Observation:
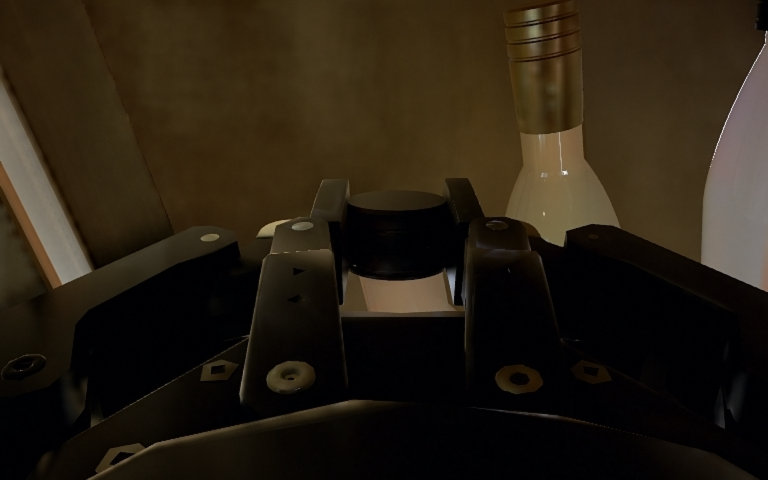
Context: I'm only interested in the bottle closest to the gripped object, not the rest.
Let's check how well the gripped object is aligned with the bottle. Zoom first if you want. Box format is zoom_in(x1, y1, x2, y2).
zoom_in(290, 160, 490, 360)
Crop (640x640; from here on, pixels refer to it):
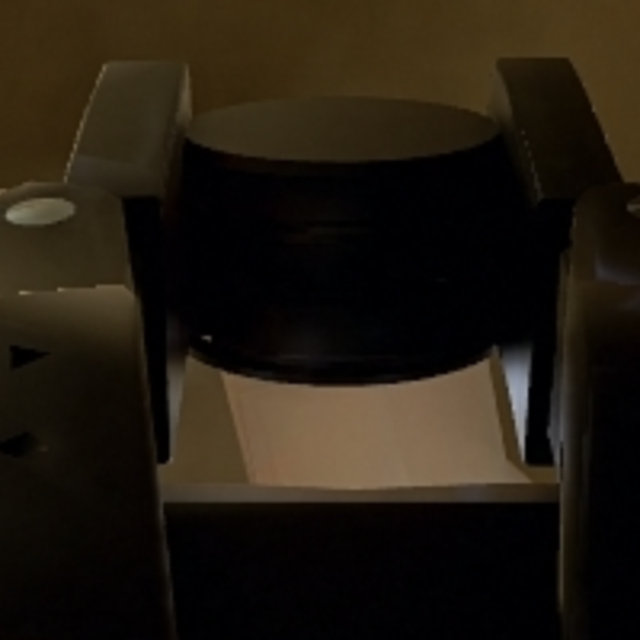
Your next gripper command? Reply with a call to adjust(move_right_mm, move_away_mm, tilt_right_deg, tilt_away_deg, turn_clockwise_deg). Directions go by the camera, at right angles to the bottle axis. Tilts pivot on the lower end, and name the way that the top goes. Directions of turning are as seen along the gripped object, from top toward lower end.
adjust(0.7, 6.7, -12, -7, 0)
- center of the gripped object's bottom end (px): (340, 331)
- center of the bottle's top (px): (349, 338)
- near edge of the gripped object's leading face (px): (357, 388)
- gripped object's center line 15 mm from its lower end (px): (340, 169)
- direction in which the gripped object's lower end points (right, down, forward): [0.01, 0.96, 0.27]
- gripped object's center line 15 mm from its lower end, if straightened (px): (307, 180)
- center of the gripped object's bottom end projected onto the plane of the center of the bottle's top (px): (349, 372)
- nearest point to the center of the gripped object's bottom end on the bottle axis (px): (340, 299)
